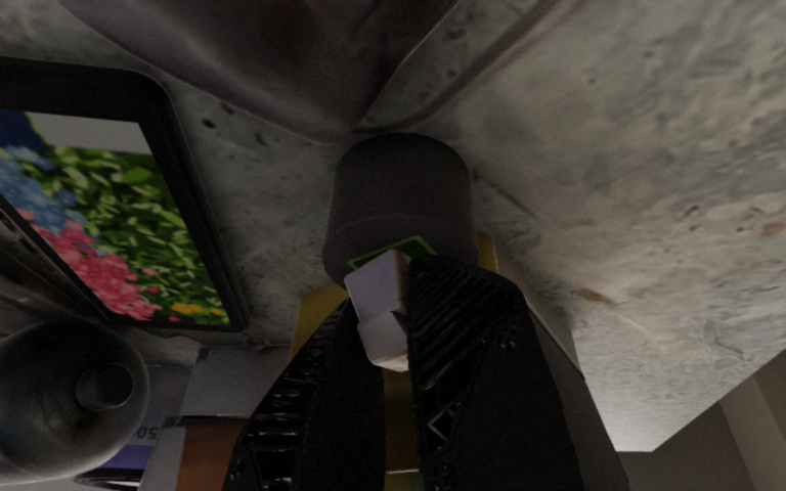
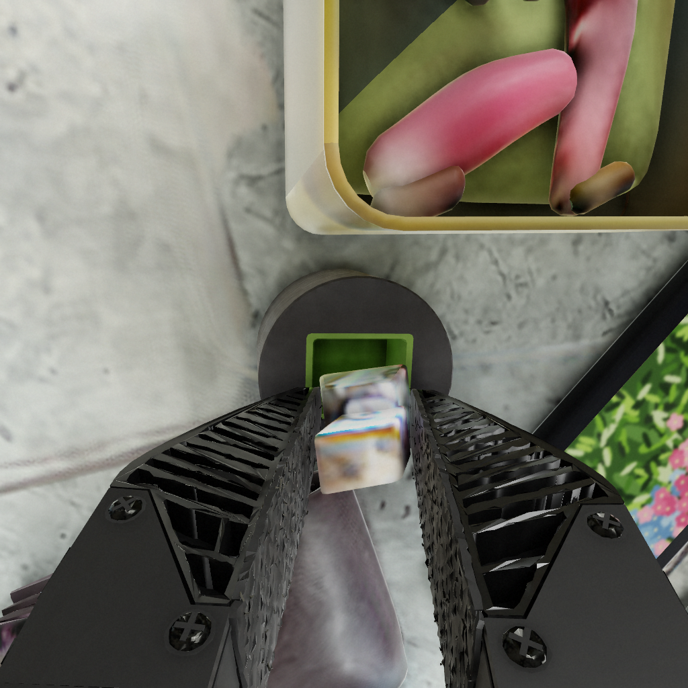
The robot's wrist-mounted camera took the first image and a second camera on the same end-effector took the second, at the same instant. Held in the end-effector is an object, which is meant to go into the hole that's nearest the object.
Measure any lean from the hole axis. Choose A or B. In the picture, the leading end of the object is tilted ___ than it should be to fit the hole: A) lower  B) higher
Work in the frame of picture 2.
A
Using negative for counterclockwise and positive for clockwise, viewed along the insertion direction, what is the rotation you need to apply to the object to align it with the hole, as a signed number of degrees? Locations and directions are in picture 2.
+8°
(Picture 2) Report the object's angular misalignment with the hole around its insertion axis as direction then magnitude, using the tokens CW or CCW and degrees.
CCW 8
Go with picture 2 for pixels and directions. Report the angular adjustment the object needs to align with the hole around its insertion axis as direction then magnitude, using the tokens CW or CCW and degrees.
CW 8
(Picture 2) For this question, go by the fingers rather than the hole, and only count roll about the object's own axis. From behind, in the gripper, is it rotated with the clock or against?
against
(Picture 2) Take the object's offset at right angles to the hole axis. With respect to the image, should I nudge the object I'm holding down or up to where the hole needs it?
up
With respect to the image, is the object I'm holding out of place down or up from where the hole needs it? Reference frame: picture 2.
down
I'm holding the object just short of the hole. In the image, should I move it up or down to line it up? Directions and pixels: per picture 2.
up
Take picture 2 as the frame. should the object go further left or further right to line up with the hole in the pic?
further left
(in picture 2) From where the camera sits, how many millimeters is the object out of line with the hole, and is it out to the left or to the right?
0.9 mm, to the right
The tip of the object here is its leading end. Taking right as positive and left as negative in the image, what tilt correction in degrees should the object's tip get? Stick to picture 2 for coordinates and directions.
-5°
